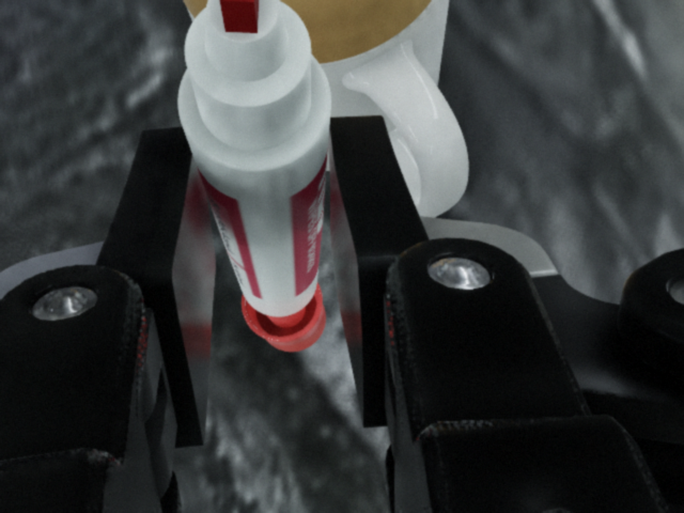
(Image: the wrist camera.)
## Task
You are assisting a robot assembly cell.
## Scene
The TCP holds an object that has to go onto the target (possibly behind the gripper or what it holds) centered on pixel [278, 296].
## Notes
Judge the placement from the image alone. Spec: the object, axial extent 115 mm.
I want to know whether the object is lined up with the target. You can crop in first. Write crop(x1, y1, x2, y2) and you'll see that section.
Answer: crop(240, 220, 360, 340)
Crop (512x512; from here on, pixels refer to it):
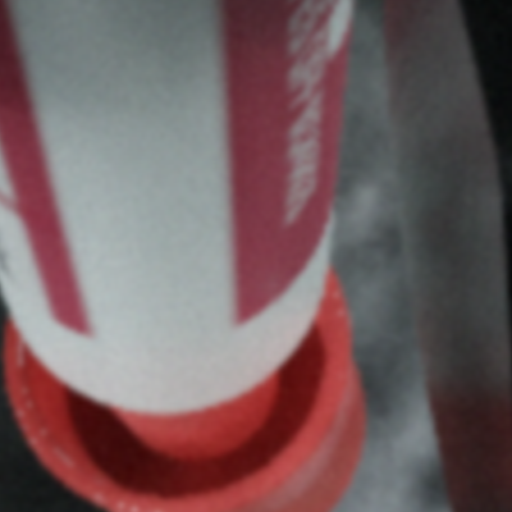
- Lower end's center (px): (164, 255)
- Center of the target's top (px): (164, 327)
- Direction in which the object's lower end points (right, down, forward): [-0.05, 0.24, 0.97]
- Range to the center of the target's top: 17.9 cm
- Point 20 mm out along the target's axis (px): (108, 238)
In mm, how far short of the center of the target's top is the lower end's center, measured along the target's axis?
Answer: Can't tell exactly when looking along the axis: probably 0 to 16 mm. A look from the side would help.
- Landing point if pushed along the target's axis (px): (169, 263)
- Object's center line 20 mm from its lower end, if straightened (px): (108, 156)
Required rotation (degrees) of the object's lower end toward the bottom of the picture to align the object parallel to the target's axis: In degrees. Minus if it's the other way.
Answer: +0.7
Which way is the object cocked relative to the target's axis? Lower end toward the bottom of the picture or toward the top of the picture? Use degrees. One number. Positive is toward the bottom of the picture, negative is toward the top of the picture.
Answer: -0.7
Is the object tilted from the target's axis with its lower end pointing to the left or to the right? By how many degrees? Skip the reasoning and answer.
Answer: 5.8° left
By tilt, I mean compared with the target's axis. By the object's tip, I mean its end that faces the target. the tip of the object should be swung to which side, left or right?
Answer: right
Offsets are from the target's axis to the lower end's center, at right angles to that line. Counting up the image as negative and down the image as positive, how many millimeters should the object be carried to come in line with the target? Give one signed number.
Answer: +3.4 mm
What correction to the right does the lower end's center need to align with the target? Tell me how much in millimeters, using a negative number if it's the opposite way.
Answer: -0.2
